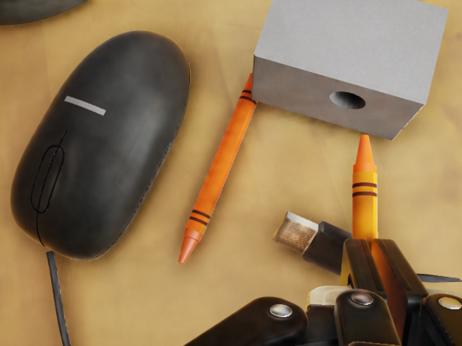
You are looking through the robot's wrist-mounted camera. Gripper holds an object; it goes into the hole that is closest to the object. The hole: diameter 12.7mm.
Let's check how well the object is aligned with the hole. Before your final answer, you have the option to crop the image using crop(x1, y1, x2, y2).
crop(290, 80, 450, 240)
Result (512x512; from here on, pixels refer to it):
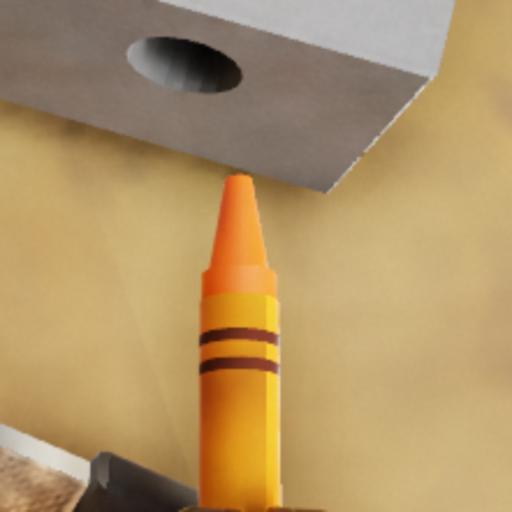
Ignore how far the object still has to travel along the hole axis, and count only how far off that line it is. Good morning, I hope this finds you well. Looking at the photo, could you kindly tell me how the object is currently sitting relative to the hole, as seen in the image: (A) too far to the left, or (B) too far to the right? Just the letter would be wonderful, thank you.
B
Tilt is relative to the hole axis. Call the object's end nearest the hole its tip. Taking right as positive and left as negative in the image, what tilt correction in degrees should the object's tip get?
14.2°
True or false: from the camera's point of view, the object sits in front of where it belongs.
True
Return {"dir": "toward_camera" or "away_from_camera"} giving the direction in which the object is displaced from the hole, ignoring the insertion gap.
{"dir": "toward_camera"}
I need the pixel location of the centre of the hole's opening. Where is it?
(184, 65)
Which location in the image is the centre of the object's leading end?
(238, 175)
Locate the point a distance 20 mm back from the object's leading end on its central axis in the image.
(238, 358)
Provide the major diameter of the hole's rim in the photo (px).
119 px
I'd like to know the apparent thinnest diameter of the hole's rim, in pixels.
51 px
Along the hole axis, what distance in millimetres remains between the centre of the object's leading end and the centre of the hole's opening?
11.5 mm
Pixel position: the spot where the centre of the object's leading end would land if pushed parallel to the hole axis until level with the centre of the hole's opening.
(264, 79)
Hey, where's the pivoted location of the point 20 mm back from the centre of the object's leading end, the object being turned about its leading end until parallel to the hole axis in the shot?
(190, 350)
